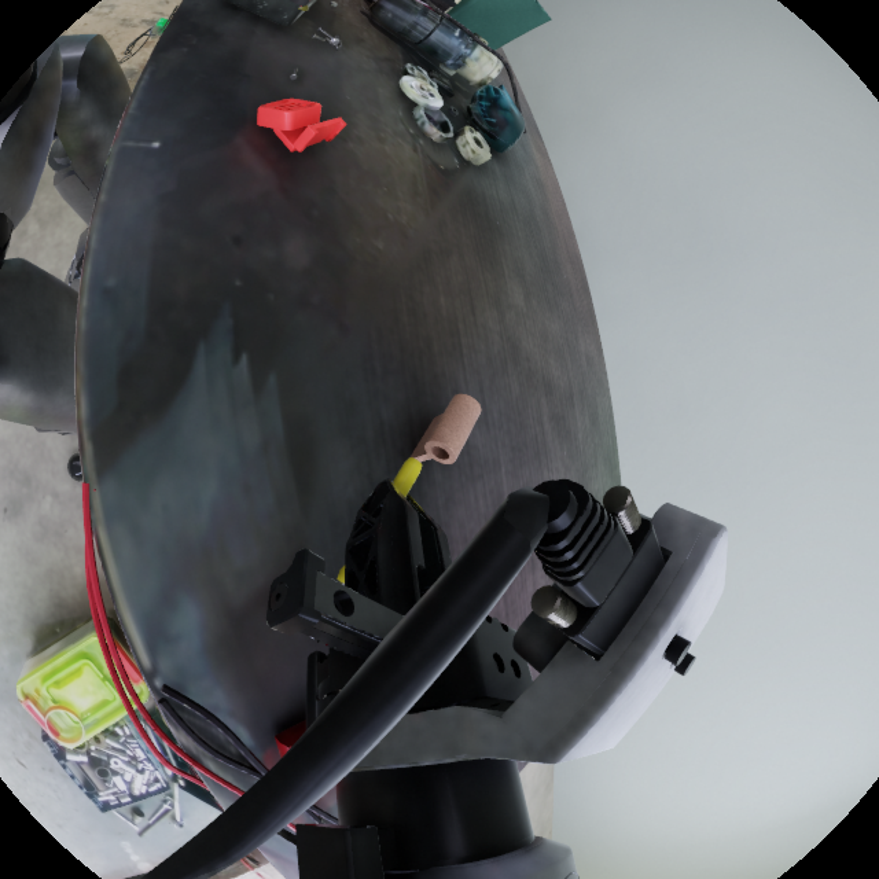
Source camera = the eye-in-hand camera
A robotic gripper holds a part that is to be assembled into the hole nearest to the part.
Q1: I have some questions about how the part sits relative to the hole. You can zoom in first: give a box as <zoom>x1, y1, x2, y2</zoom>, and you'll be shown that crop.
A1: <zoom>340, 380, 480, 520</zoom>
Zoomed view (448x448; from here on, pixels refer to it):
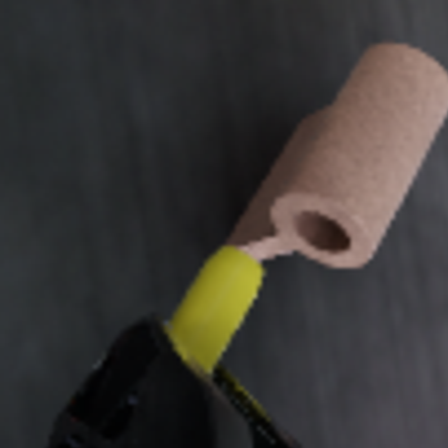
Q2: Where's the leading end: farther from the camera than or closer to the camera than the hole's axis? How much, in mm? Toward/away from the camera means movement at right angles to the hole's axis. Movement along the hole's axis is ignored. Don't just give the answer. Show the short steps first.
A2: Leading end at (242, 260), hole at (320, 232)
Gap along the axis ≈ 12.5 mm
Pushed straight in, it lands at (281, 195)
Its miss has a component of 12.4 px closer to the camera
Scale that way ≈ 3.57 px/mm
Offset = 12.4 / 3.57 = 3.5 mm
So: closer, 3.5 mm
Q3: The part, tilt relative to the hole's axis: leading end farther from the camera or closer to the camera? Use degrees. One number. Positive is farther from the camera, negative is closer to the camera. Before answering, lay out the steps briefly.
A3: Leading end at (242, 260)
10 mm back along its center line: (206, 319)
If it were straight, that would be at (209, 315)
The difference has a component of 5.7 px farther from the camera
At about 3.11 px/mm, that's 5.7 / 3.11 = 1.8 mm
Its tail end leans asin(1.8 / 10) = 10° that way, so its leading end points closer to the camera
So: -10
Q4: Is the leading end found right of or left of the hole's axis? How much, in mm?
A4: left, 7.7 mm
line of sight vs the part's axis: 72°
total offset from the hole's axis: 8.4 mm
